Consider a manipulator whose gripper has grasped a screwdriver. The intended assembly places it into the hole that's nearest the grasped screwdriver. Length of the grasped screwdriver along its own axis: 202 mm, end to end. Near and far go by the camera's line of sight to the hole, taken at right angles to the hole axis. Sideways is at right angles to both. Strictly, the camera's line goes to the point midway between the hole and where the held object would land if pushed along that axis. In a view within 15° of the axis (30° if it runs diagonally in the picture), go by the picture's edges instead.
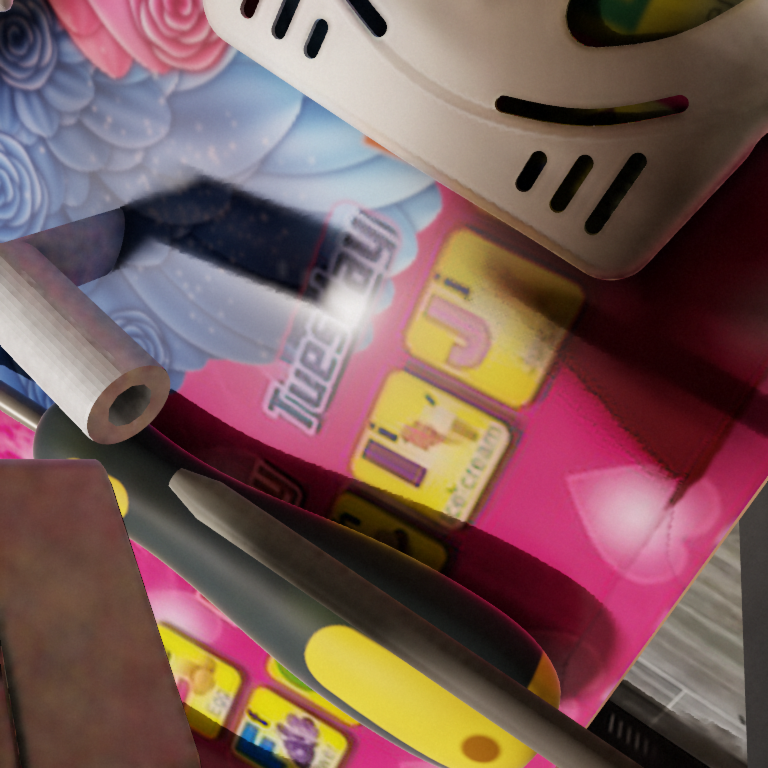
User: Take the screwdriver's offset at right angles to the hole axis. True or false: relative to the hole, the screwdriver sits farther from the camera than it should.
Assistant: False

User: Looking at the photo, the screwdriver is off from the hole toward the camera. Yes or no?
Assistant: Yes

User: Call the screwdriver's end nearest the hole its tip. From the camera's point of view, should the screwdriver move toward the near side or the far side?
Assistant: Toward the far side.

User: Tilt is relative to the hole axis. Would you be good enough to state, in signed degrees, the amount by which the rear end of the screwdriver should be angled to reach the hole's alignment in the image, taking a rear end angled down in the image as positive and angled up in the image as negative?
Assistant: +10°

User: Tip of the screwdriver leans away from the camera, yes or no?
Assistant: No

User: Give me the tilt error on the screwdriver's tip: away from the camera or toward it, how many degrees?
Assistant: Toward the camera, 12°
